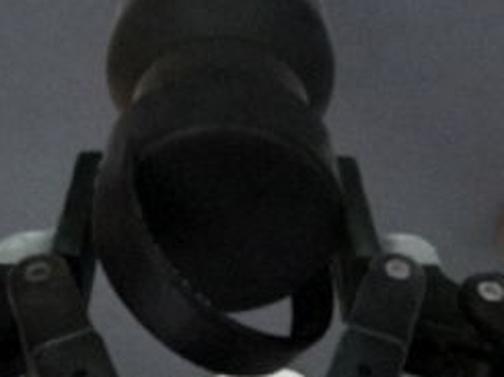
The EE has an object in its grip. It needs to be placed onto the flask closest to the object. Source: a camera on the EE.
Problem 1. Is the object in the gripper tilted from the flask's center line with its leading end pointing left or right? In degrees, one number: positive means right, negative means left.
-1

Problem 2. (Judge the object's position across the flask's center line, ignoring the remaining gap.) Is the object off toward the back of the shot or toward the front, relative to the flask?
Toward the front

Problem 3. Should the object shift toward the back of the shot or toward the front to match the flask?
Toward the back
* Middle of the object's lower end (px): (220, 168)
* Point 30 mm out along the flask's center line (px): (218, 222)
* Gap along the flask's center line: 13.3 mm
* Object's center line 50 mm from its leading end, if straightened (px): (217, 321)
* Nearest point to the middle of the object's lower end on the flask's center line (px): (219, 179)
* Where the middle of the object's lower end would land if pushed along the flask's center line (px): (221, 138)
